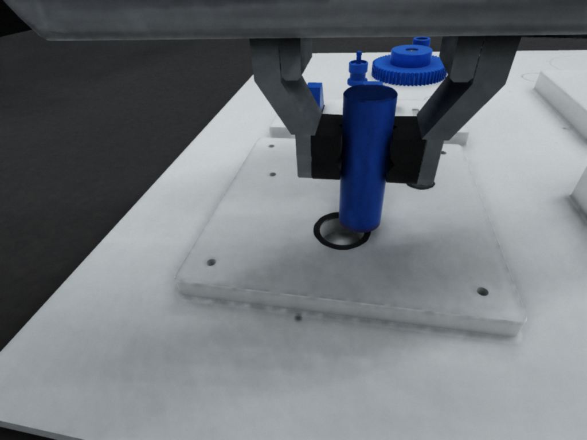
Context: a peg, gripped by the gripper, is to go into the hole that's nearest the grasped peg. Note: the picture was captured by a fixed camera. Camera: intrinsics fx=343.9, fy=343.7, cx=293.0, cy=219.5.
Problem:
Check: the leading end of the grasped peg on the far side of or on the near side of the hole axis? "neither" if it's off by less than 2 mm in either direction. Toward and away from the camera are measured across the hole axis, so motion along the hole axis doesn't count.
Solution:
Far side

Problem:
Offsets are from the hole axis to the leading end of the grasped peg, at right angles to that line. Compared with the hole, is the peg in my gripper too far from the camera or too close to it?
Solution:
It's too far from the camera.

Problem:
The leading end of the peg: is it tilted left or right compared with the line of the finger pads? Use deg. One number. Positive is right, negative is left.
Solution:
0

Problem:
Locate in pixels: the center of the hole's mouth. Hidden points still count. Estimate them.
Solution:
[341, 229]

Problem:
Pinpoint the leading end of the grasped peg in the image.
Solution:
[359, 220]

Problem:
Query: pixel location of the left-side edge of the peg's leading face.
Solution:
[338, 219]

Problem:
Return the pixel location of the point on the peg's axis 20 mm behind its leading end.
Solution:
[363, 176]

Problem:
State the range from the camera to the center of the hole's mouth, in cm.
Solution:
13.5 cm

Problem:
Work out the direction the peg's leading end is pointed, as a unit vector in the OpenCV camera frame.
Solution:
[0.05, 0.78, 0.62]

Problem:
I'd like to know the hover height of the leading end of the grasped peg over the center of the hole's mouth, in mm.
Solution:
1.5

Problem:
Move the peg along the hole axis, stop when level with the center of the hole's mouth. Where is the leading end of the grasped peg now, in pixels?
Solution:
[359, 223]
